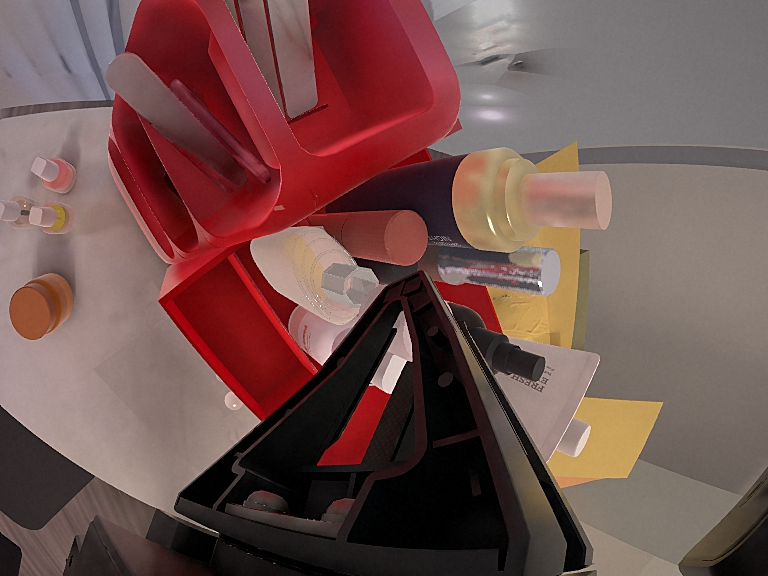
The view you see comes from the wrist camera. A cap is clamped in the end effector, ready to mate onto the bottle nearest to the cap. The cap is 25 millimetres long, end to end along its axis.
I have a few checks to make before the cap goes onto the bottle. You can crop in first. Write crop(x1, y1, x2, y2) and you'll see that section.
crop(300, 240, 450, 390)
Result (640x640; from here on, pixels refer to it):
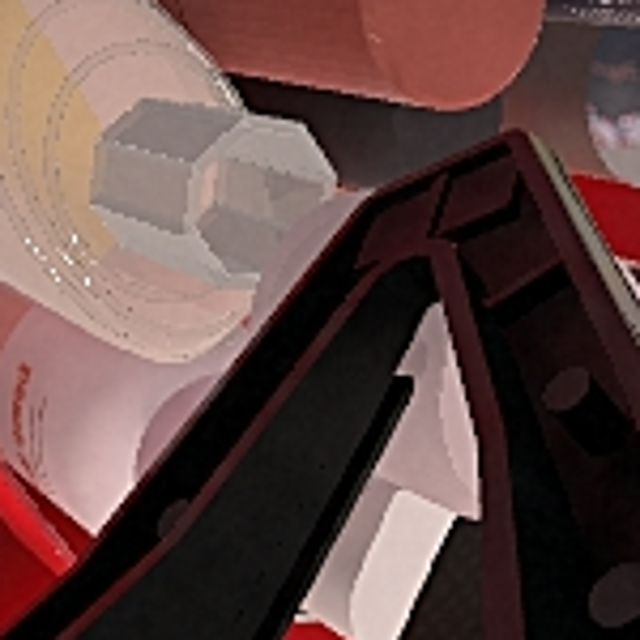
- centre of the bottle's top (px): (261, 205)
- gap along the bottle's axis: 19 mm
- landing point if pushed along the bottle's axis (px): (243, 275)
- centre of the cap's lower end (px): (364, 321)
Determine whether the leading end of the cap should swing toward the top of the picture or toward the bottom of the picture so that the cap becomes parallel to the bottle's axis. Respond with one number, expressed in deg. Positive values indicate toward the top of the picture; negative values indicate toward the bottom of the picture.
+2
